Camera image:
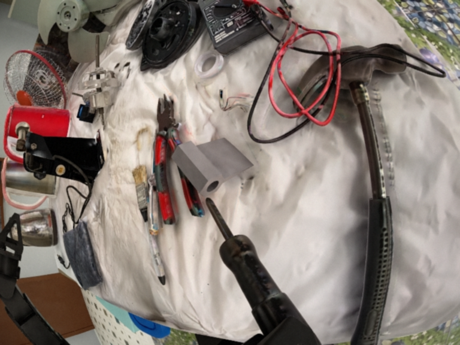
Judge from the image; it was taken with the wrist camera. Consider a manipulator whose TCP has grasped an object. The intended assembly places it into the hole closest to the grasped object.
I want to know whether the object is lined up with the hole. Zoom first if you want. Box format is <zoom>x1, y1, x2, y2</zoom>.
<zoom>150, 150, 250, 250</zoom>
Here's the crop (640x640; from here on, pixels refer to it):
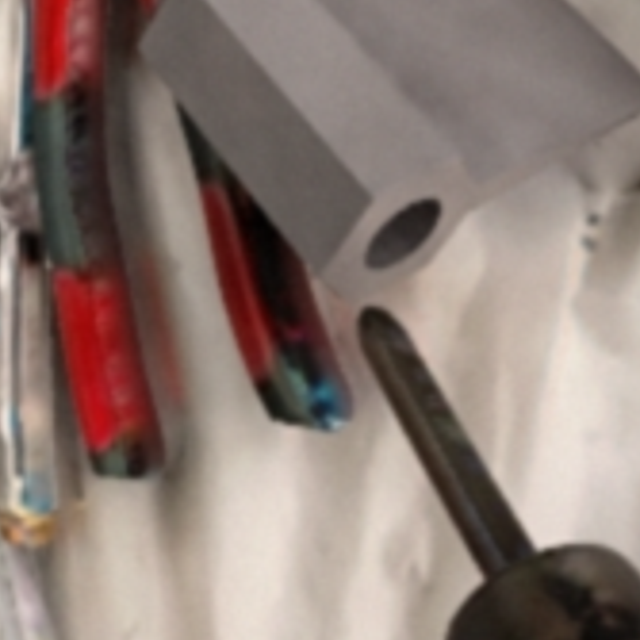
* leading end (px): (366, 309)
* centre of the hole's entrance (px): (403, 234)
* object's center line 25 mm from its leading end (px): (438, 443)
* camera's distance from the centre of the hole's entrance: 16.1 cm
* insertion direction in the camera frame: [-0.63, -0.66, 0.41]
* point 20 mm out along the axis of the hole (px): (503, 349)
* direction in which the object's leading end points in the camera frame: [-0.40, -0.49, 0.78]
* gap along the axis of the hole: 5.1 mm
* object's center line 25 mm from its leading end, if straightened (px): (494, 461)
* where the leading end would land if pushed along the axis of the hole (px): (342, 280)
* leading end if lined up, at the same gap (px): (427, 262)
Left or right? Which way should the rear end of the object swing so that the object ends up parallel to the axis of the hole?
right
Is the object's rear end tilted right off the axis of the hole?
no
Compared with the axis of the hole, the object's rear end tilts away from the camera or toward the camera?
toward
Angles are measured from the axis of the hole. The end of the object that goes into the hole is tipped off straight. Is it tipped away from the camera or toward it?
away
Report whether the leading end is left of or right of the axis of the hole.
left
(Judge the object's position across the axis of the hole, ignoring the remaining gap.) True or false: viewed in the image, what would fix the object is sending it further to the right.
True
